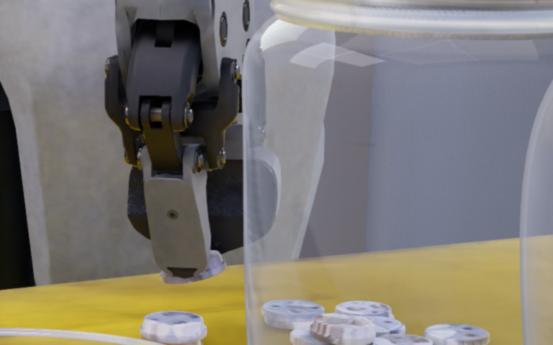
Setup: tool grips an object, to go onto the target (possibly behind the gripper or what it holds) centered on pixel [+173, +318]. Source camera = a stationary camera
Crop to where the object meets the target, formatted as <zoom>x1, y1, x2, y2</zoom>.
<zoom>120, 155, 310, 345</zoom>
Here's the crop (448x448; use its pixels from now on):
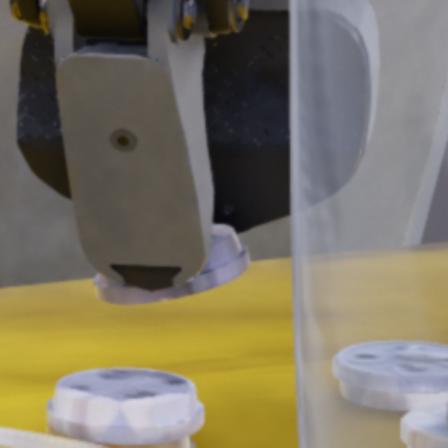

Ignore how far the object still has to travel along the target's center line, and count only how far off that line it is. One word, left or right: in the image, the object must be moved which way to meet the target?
left

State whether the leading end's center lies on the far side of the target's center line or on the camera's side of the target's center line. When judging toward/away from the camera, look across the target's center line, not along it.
Far side

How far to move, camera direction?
5.8 mm toward the camera.

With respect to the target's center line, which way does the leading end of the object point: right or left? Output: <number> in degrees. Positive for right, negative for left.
+13

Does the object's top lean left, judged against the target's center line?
Yes
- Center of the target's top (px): (125,385)
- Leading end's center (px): (174,281)
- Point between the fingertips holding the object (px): (168,281)
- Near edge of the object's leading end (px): (173,300)
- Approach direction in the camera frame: [-0.03, 0.98, 0.18]
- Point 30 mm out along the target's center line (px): (130,207)
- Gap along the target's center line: 16.2 mm
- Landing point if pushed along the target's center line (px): (171,377)
